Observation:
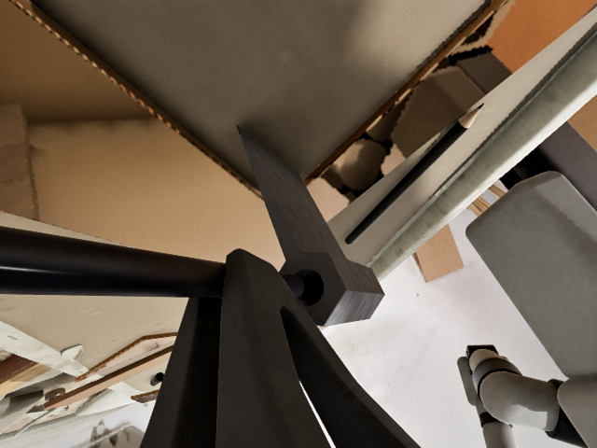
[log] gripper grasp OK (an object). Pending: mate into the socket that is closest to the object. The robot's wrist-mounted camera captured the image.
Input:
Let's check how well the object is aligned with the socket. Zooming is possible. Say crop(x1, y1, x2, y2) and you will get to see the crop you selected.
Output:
crop(250, 240, 350, 340)
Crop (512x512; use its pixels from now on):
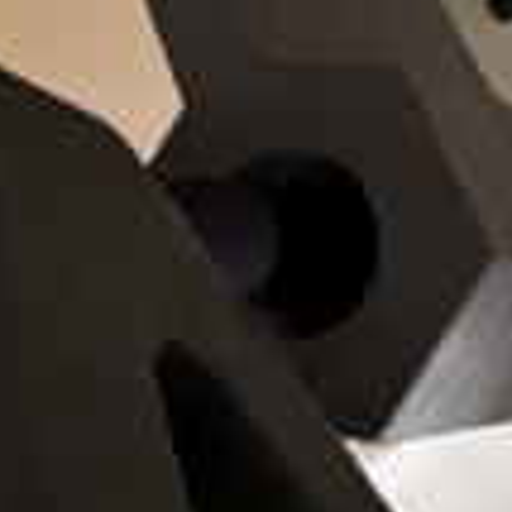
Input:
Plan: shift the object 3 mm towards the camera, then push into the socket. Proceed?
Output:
Yes. It's already straight, so go ahead.
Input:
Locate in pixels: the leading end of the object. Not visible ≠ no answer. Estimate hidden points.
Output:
x=230, y=242
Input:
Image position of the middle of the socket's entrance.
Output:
x=290, y=243
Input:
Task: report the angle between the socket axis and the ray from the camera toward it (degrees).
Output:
23 degrees
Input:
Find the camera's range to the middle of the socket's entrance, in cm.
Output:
11.0 cm
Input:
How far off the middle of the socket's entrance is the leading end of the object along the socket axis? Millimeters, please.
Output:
2 mm
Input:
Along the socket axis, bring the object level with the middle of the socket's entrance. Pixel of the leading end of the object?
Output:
x=245, y=243
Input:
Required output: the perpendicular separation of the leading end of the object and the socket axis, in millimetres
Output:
3 mm
